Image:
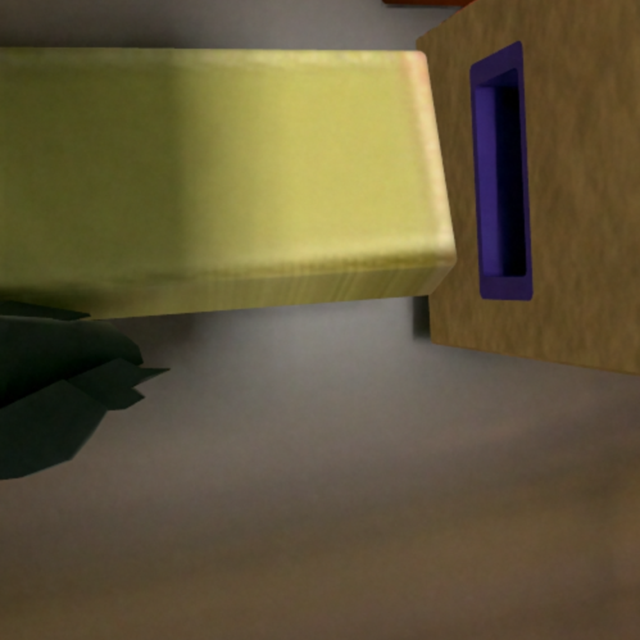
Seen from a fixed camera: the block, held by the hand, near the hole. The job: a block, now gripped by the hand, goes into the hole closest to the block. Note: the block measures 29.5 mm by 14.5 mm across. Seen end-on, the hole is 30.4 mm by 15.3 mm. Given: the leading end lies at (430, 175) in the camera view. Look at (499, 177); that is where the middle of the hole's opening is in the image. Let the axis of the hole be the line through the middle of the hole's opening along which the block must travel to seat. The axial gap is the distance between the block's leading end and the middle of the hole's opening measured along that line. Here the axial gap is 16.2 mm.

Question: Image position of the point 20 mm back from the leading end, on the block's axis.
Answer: (278, 180)
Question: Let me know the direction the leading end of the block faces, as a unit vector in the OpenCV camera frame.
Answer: [0.95, -0.08, 0.31]
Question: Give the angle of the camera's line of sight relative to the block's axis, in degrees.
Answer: 75
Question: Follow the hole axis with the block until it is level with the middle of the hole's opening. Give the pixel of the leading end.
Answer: (537, 175)
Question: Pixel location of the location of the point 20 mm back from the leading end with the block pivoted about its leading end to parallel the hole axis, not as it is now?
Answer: (281, 176)
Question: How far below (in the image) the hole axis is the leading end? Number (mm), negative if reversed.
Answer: -0.3
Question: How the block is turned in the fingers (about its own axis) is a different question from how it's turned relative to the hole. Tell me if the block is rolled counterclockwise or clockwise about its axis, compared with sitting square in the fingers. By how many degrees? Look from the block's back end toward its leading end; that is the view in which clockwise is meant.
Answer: 20 degrees counterclockwise
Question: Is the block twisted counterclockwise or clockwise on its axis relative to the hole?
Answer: counterclockwise
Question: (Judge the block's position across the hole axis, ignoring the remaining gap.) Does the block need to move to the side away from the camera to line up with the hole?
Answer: Yes
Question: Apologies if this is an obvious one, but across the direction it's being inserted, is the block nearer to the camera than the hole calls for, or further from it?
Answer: nearer
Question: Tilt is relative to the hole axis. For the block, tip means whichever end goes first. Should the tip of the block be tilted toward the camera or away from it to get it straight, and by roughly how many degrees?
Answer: Away from the camera, 6°
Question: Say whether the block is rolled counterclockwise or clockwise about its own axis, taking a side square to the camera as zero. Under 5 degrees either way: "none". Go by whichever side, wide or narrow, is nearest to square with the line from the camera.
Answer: counterclockwise
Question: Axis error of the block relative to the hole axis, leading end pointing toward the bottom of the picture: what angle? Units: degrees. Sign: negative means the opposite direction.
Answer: -2
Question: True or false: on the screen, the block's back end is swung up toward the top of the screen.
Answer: False
